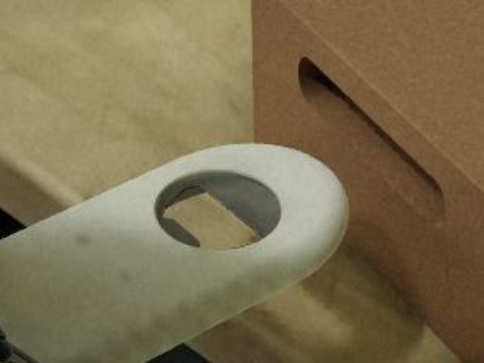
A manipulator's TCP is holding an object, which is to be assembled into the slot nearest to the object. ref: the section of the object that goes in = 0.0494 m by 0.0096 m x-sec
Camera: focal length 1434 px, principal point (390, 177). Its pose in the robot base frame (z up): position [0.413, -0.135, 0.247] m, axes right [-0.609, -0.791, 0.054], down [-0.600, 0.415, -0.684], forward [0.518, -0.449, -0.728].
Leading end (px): (327, 172)
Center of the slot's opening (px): (368, 140)
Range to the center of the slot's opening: 32.0 cm
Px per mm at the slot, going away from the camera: 2.0
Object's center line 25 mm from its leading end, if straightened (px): (231, 221)
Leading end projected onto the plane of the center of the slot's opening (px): (370, 150)

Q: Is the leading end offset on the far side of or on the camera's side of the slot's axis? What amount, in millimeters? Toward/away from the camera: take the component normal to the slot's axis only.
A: 1 mm to the far side

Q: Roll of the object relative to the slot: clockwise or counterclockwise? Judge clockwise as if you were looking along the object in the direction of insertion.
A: Counterclockwise

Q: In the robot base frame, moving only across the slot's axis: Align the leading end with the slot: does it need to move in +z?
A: Yes

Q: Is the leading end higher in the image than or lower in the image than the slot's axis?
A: Lower

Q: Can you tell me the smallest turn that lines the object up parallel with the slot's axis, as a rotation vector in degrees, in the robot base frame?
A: [0, 0, 0]

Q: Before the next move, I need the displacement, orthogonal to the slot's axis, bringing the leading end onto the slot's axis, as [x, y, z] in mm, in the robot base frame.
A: [0.9, 0.0, 2.3]
